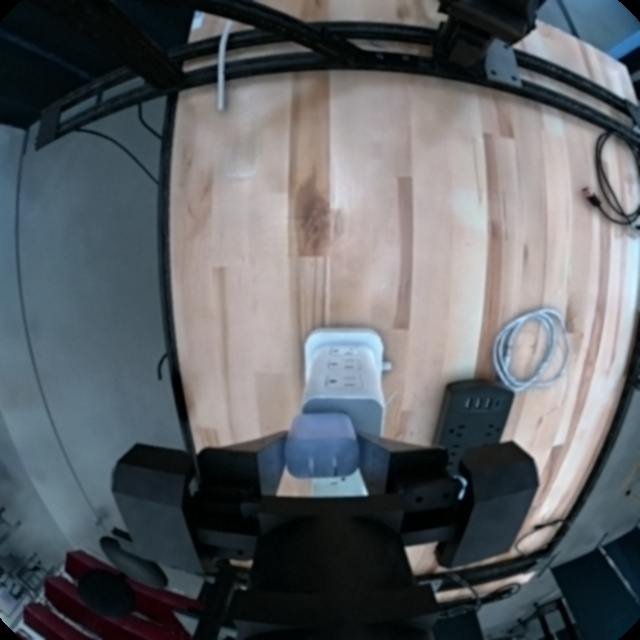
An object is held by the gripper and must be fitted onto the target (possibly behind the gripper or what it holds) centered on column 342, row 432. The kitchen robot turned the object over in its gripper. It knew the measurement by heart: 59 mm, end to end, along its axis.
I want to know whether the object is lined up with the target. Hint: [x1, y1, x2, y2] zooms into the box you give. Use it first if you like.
[200, 290, 440, 530]
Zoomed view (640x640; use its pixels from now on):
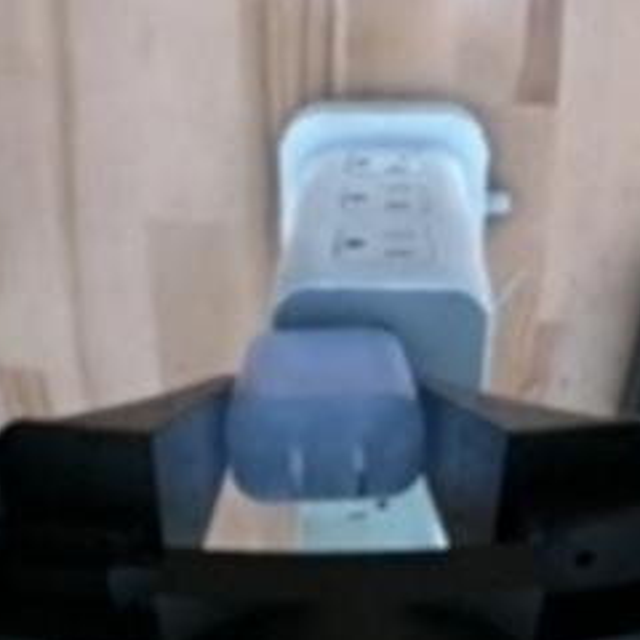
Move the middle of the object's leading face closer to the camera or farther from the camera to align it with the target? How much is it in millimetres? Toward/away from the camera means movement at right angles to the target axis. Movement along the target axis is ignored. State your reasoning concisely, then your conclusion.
Leading end at (322, 376), target at (378, 379)
Gap along the axis ≈ 7.1 mm
Pushed straight on, it lands at (324, 361)
Its miss has a component of 13.9 px closer to the camera
Scale that way ≈ 3.02 px/mm
Offset = 13.9 / 3.02 = 4.6 mm
=> Farther, 4.6 mm
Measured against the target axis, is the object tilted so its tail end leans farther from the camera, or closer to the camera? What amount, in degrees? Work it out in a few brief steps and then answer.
If it were straight, the object would be seen about 34° from end-on
It's seen about 23° from end-on
Its tail end leans 34 - 23 = 11° closer to the camera, so its leading end points farther from the camera
=> Closer, 11°
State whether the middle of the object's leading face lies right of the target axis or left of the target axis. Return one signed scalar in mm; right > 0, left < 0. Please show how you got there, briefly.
Leading end at (322, 376), target at (378, 379)
Gap along the axis ≈ 7.1 mm
Pushed straight on, it lands at (324, 361)
Its miss has a component of 55.6 px left
Scale that way ≈ 3.69 px/mm
Offset = 55.6 / 3.69 = 15.1 mm
=> -15.1
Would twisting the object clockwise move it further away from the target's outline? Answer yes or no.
No
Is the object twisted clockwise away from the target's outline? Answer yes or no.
No
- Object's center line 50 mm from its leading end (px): (327, 466)
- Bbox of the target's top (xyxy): [265, 280, 497, 463]
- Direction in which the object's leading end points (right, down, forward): [-0.02, -0.03, 1.00]
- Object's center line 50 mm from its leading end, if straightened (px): (304, 502)
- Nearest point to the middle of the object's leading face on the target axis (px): (378, 394)
